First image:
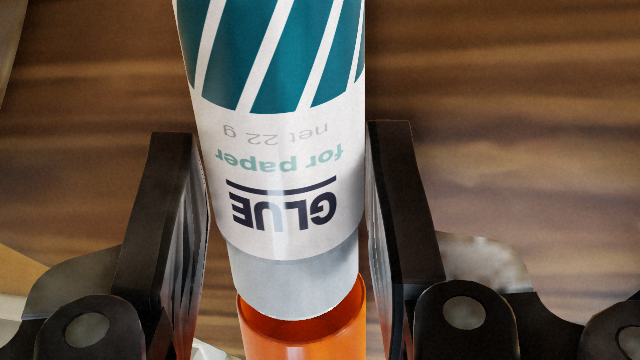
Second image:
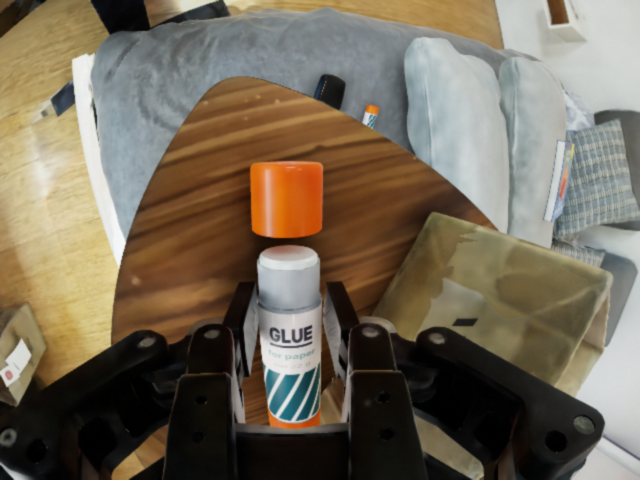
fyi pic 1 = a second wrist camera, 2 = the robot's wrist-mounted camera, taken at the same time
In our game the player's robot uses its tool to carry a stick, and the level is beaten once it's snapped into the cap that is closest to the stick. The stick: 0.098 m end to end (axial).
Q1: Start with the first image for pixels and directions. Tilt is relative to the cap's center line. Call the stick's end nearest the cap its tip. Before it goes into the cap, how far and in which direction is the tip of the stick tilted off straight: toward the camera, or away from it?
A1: 3° away from the camera
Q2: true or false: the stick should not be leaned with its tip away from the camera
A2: true
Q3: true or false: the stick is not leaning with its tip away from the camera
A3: false
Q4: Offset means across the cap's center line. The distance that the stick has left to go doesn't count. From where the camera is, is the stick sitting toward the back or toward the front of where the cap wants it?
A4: front
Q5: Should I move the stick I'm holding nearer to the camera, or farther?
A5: I should move it farther.
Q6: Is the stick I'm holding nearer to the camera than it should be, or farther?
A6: It's nearer than it should be.
